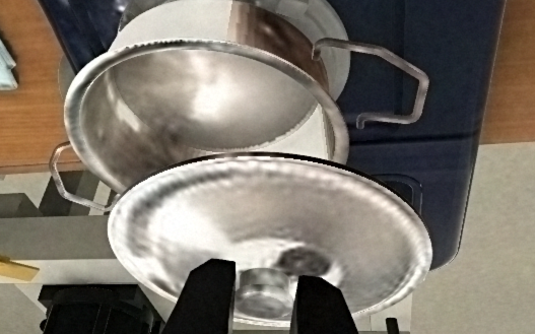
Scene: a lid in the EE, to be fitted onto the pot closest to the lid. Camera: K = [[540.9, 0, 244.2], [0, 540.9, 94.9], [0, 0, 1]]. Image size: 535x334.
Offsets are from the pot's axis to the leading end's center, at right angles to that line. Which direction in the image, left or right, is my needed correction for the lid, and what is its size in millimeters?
Left, 23.4 mm
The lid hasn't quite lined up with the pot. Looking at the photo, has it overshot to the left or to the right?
It has overshot to the right.
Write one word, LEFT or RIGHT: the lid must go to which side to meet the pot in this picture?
LEFT
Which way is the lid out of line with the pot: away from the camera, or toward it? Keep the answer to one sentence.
It is out of line away from the camera.
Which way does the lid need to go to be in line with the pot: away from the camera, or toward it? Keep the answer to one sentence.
It needs to go toward the camera.
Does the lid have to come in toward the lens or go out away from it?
in
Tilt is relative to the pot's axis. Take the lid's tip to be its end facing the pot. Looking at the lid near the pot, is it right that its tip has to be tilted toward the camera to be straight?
Yes
